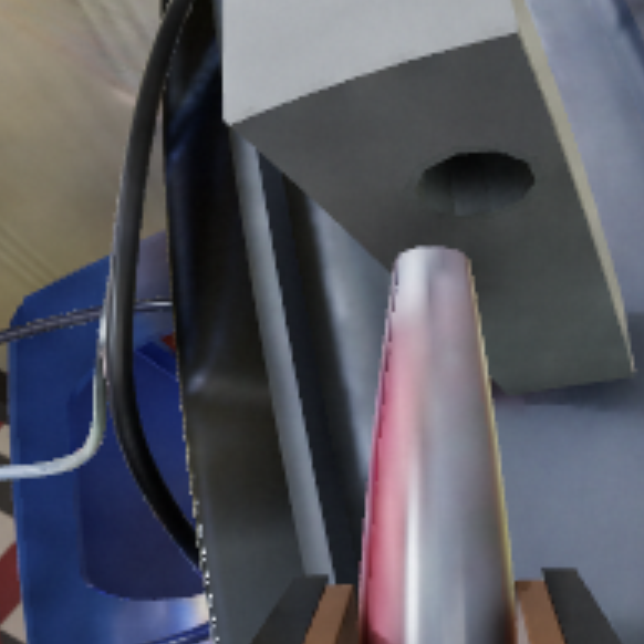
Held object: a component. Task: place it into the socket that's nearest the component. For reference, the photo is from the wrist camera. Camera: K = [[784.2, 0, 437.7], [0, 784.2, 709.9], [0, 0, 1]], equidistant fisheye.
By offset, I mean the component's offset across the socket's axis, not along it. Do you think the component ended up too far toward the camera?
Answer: No
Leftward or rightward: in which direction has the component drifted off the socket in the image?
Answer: Leftward
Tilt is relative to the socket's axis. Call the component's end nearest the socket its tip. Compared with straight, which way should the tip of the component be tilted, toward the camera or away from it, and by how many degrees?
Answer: Away from the camera, 5°
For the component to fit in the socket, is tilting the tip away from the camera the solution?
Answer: Yes
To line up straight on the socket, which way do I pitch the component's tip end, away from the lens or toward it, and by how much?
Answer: Away from the lens, 5°
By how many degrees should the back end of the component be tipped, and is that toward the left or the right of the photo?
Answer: 6°, toward the right.
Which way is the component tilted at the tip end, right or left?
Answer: Right
